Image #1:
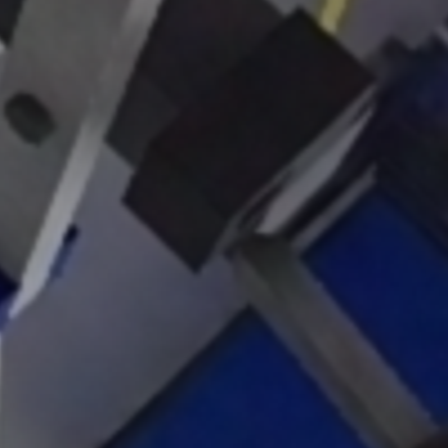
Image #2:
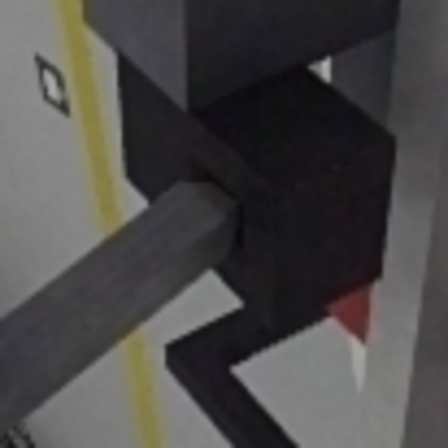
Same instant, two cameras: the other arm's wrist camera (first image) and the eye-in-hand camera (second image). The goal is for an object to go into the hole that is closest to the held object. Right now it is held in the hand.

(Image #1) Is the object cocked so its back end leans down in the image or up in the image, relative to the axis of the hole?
Down
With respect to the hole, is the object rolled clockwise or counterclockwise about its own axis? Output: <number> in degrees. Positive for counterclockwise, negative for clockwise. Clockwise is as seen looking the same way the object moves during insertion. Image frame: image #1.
-5
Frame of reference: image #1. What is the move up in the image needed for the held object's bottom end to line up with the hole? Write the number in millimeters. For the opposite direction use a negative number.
8.2
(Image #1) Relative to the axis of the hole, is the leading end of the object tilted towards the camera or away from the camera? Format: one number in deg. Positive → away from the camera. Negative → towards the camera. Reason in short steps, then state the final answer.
If it were straight, the object would be seen about 84° from end-on
It's seen about 74° from end-on
Its back end leans 84 - 74 = 10° towards the camera, so its leading end points away from the camera
Final answer: 10
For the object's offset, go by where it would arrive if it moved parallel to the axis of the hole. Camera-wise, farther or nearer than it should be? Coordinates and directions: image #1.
Farther
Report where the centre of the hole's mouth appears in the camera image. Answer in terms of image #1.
[264, 200]
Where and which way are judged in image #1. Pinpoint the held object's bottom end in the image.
[244, 244]
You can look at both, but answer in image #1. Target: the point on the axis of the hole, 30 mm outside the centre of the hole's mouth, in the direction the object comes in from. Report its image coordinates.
[384, 314]
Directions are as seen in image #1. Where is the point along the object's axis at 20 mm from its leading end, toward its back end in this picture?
[312, 326]
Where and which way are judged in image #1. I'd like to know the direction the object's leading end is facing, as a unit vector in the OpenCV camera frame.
[-0.62, -0.73, 0.27]
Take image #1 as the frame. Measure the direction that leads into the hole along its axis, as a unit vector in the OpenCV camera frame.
[-0.72, -0.68, 0.09]
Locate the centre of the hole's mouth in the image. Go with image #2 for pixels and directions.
[216, 210]
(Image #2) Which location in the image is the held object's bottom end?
[224, 202]
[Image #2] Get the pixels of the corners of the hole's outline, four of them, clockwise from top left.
[191, 156], [241, 204], [240, 265], [193, 216]
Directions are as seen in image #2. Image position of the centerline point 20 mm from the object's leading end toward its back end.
[117, 286]
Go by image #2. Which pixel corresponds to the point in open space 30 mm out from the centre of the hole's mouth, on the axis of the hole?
[36, 295]
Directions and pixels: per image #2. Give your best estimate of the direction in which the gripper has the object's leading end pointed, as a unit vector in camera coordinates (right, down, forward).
[0.78, -0.56, 0.29]
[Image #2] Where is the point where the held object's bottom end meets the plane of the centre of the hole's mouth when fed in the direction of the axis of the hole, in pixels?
[239, 195]
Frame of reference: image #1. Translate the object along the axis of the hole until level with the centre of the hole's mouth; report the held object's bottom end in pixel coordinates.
[235, 234]
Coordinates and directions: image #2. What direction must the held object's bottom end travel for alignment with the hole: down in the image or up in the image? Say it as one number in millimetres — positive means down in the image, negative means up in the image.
0.6
